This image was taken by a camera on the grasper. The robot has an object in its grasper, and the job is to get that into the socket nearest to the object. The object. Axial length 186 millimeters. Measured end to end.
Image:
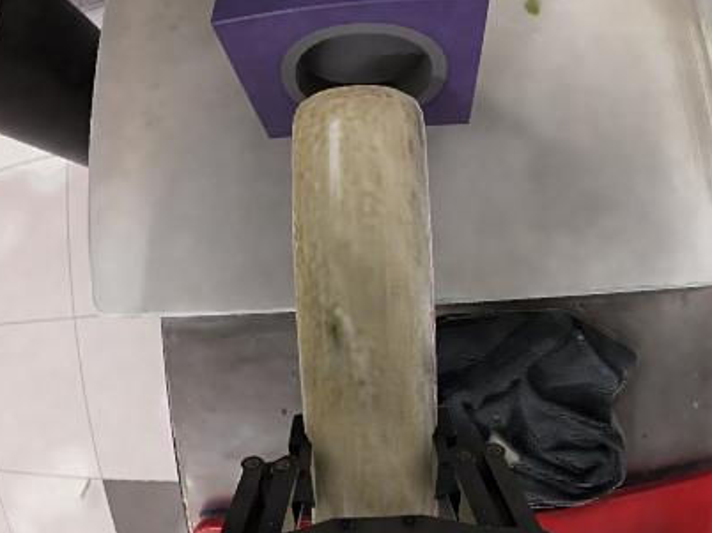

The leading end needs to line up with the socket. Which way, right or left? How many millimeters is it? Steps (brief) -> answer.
Leading end at (357, 99), socket at (364, 76)
Gap along the axis ≈ 10.4 mm
Pushed straight in, it lands at (357, 77)
Its miss has a component of 7.0 px left
Scale that way ≈ 2.76 px/mm
Offset = 7.0 / 2.76 = 2.5 mm
Answer: 2.5 mm right
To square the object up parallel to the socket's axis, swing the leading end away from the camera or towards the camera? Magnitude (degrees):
15° away
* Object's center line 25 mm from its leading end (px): (360, 167)
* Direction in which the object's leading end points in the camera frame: [-0.04, -1.00, 0.00]
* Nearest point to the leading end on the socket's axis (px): (365, 98)
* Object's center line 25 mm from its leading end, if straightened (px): (359, 160)
